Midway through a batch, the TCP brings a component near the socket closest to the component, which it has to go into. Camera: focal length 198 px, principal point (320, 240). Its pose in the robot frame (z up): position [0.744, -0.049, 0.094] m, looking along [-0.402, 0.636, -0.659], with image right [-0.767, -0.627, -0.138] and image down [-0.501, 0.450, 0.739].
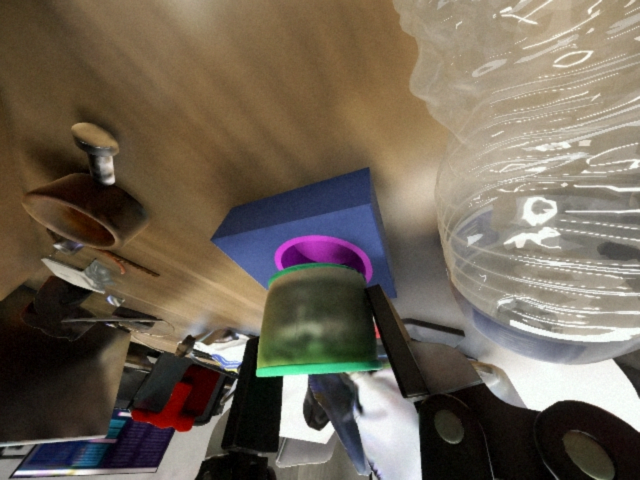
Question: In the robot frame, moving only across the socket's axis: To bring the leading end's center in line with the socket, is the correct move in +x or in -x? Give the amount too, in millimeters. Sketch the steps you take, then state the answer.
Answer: Move right ≈ 1.4 mm, along [-0.82, -0.57, 0.00]
Move away from the camera ≈ 9.1 mm, along [-0.57, 0.82, 0.00]
x: 1.4 × -0.82 + 9.1 × -0.57 = -6.3 mm
Answer: -x, 6.3 mm

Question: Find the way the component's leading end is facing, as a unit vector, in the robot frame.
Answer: [0.20, 0.04, -0.98]

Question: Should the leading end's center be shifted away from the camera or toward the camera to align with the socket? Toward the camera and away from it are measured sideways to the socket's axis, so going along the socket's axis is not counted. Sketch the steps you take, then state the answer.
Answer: Leading end at (318, 286), socket at (323, 270)
Gap along the axis ≈ 16.0 mm
Pushed straight in, it lands at (322, 260)
Its miss has a component of 9.0 px toward the camera
Scale that way ≈ 0.99 px/mm
Offset = 9.0 / 0.99 = 9.1 mm
Answer: away

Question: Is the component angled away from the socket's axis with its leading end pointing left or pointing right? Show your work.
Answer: Leading end at (318, 286)
30 mm back along its center line: (320, 355)
If it were straight, that would be at (307, 353)
The difference has a component of 13.5 px right
At about 2.46 px/mm, that's 13.5 / 2.46 = 5.5 mm
Its rear end leans asin(5.5 / 30) = 11° that way, so its leading end points left
Answer: left

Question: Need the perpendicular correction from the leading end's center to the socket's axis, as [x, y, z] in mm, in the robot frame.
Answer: [-6.4, 6.7, 0.0]

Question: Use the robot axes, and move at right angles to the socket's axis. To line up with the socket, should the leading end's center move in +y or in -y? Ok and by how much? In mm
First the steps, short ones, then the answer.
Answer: Move right ≈ 1.4 mm, along [-0.82, -0.57, 0.00]
Move away from the camera ≈ 9.1 mm, along [-0.57, 0.82, 0.00]
y: 1.4 × -0.57 + 9.1 × 0.82 = 6.7 mm
Answer: +y, 6.7 mm

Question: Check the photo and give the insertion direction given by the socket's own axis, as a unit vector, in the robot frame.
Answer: [0.00, 0.00, -1.00]

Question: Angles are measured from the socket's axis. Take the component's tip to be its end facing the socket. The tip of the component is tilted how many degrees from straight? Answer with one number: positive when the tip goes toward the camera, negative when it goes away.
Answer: +5°
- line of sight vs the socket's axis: 57°
